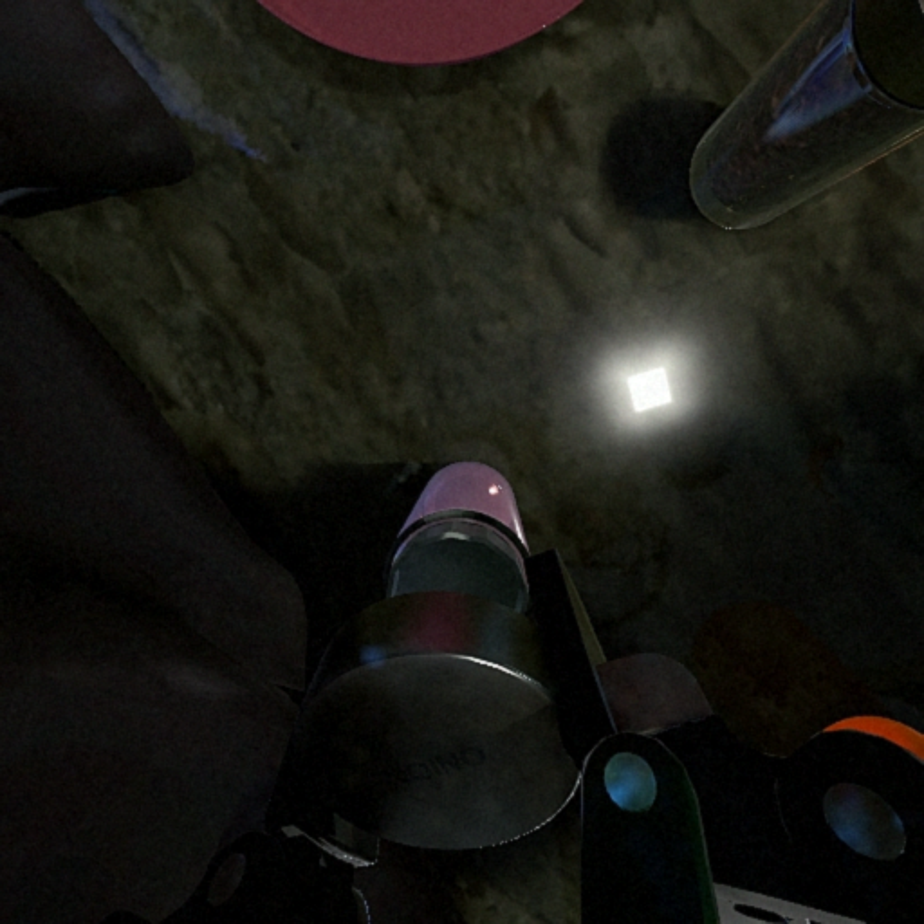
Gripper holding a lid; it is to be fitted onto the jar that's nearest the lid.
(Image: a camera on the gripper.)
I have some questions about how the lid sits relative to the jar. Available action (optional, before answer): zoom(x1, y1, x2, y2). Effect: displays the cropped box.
zoom(170, 424, 670, 924)
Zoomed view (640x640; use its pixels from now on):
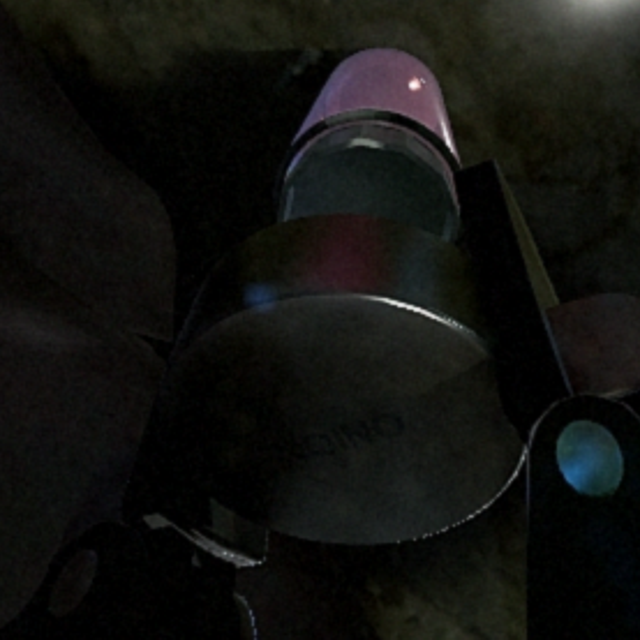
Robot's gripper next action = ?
Tilt the lid's rear end 11° to the near side, pivoting on its leading end. Move the lid 2 mm to the far side. Then slide it straight on.
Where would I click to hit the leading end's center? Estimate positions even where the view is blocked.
x=350, y=342
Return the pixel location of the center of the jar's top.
x=366, y=226
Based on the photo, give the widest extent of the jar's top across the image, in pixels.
184 px
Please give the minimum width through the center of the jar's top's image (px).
168 px
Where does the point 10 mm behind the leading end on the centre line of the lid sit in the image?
x=343, y=413
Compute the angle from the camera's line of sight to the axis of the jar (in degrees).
28°
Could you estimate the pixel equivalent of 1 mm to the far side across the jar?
4.6
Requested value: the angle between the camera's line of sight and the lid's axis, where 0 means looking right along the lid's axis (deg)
50°
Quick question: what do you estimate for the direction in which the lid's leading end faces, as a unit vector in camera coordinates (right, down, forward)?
[0.04, -0.37, 0.93]
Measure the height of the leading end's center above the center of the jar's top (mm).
37 mm
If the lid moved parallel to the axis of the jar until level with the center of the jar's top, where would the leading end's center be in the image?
x=367, y=215
